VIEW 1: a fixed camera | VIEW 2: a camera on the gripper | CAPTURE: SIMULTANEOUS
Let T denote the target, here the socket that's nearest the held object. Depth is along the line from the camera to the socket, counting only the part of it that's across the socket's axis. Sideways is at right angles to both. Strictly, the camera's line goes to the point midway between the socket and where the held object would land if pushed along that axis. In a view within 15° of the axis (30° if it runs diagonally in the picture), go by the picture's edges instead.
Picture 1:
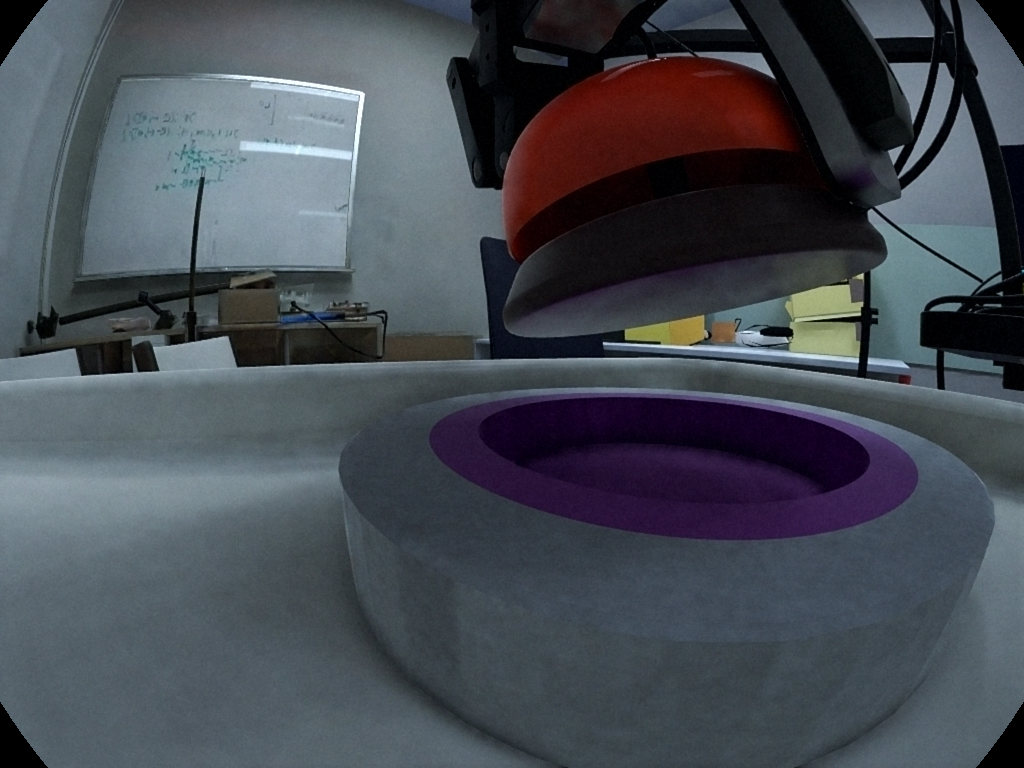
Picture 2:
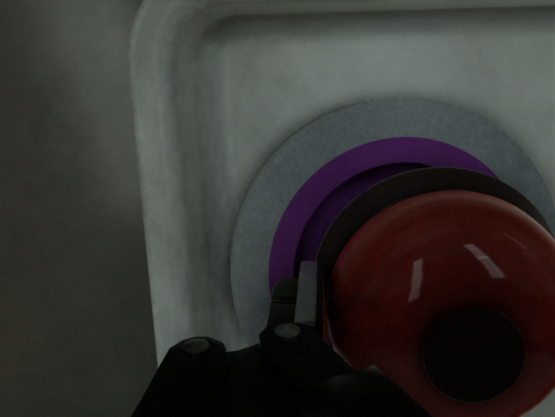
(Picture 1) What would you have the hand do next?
Swing the held object's back end 11.6 degrees to the right, pivoting on its leading end. Move the held object 3 mm to the left. Then guide it straight in.
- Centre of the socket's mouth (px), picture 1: x=673, y=427
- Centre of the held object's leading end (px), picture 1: x=697, y=305
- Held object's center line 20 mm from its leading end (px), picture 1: x=673, y=203
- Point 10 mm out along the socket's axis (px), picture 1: x=677, y=373
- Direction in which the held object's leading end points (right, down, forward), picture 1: [0.16, 0.99, 0.01]
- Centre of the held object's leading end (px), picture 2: x=432, y=282
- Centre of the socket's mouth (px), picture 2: x=400, y=270
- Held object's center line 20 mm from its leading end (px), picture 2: x=447, y=312
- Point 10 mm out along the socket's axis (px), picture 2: x=410, y=278
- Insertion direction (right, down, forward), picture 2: [-0.10, -0.16, 0.98]
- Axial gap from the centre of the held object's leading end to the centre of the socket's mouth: 23 mm
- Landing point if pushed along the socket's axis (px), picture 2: x=407, y=263
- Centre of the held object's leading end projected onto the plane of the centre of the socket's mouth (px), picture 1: x=691, y=428
